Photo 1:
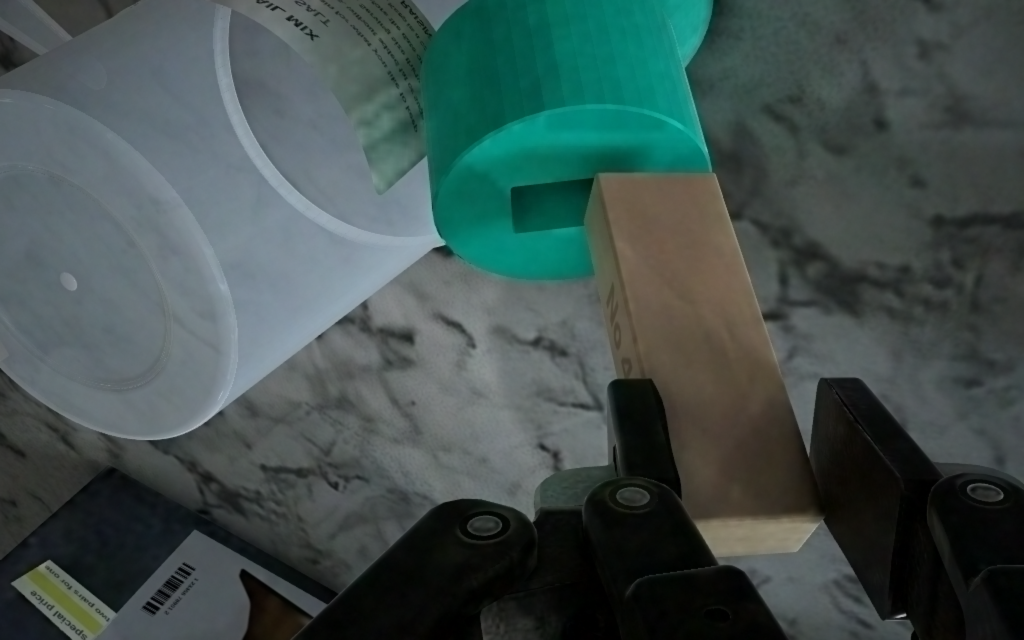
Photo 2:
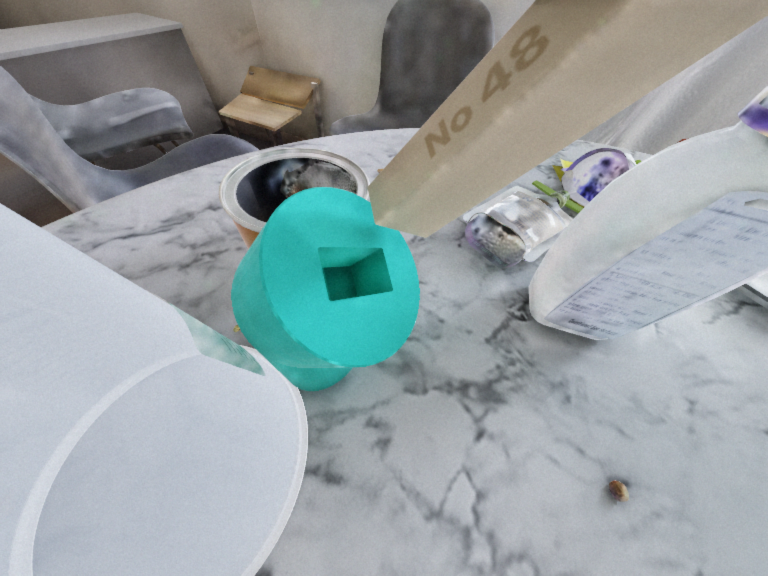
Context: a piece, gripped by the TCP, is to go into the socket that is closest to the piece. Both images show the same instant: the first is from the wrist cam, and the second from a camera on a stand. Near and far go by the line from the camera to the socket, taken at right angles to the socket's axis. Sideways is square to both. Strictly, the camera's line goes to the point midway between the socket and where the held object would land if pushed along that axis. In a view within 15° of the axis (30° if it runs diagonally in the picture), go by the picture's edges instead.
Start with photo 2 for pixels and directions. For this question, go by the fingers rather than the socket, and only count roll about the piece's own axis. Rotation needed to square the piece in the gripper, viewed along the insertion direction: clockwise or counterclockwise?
Counterclockwise
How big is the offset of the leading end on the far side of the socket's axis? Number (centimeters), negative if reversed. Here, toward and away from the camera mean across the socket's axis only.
1.87
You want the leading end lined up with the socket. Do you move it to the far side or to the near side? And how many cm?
near side, 1.87 cm
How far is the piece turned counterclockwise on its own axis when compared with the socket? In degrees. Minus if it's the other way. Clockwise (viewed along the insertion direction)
-8.8
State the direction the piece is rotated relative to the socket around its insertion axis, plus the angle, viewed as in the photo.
clockwise, 8.8°
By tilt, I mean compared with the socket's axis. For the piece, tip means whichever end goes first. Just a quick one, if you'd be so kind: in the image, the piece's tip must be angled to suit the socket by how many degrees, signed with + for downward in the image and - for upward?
-5.1°
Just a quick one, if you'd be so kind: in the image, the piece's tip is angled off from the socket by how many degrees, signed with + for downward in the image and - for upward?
+5.1°
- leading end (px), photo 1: (647, 196)
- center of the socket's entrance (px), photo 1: (573, 204)
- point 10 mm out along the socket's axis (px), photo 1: (579, 240)
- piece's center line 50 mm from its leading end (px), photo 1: (703, 403)
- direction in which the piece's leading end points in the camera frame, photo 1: [-0.12, -0.80, 0.59]
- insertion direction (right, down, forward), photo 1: [-0.12, -0.85, 0.51]
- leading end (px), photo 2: (398, 214)
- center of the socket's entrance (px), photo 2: (359, 271)
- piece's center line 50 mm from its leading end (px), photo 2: (558, 80)
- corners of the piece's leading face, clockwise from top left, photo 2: (366, 186), (417, 206), (426, 238), (374, 225)
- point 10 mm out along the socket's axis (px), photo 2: (377, 261)
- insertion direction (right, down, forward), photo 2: [-0.64, 0.24, 0.72]
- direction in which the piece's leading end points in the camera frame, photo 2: [-0.62, 0.34, 0.71]
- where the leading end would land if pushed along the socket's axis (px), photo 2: (376, 229)
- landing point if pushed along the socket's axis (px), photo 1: (637, 150)
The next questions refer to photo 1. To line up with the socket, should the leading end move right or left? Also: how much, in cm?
left, 1.59 cm
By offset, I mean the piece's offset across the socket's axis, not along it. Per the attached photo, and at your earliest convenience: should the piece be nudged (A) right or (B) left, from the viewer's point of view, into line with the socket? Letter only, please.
B
